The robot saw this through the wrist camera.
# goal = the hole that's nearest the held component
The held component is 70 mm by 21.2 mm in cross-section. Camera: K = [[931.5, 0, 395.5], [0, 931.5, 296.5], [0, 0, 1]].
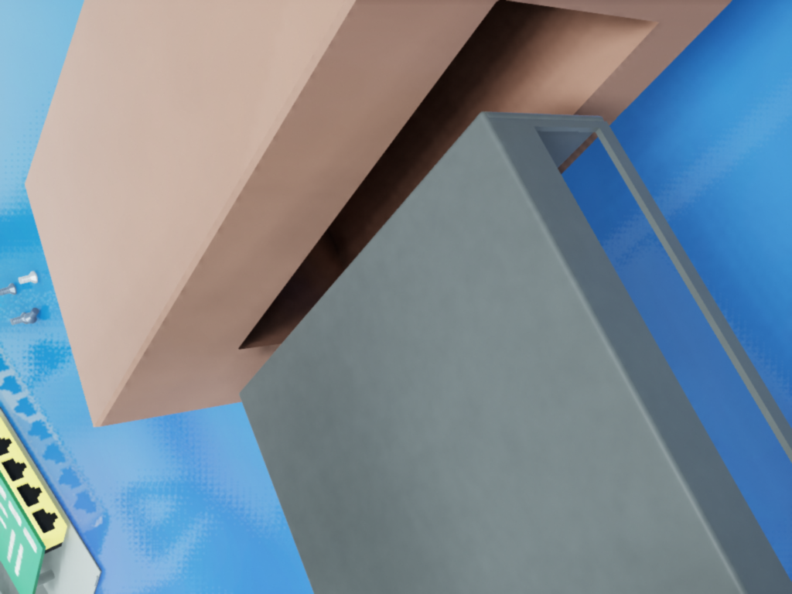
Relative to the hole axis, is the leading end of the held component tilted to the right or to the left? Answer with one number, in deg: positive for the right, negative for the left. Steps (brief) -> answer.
Leading end at (395, 272)
30 mm back along its center line: (485, 463)
If it were straight, that would be at (481, 464)
The difference has a component of 3.2 px to the right
At about 7.6 px/mm, that's 3.2 / 7.6 = 0.4 mm
Its tail end leans asin(0.4 / 30) = 1° that way, so its leading end points to the left
Answer: -1
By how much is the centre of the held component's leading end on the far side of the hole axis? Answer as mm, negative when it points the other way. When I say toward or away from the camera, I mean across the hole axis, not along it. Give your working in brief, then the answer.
Leading end at (395, 272), hole at (418, 209)
Gap along the axis ≈ 5.6 mm
Pushed straight in, it lands at (381, 239)
Its miss has a component of 12.2 px further from the camera
Scale that way ≈ 3.04 px/mm
Offset = 12.2 / 3.04 = 4.0 mm
Answer: 4.0
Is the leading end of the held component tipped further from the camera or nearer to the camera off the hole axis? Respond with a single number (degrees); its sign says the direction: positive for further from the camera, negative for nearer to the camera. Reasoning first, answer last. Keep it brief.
If it were straight, the held component would be seen about 67° from end-on
It's seen about 68° from end-on
Its tail end leans 68 - 67 = 1° further from the camera, so its leading end points nearer to the camera
Answer: -1
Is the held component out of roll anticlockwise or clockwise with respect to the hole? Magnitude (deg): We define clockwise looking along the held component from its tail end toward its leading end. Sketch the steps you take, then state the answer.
Across its leading end, its midline runs from (335, 278) to (450, 266)
Matched to the hole, that would run from (334, 279) to (451, 265)
So it's rolled about 1° clockwise
Answer: 1° clockwise
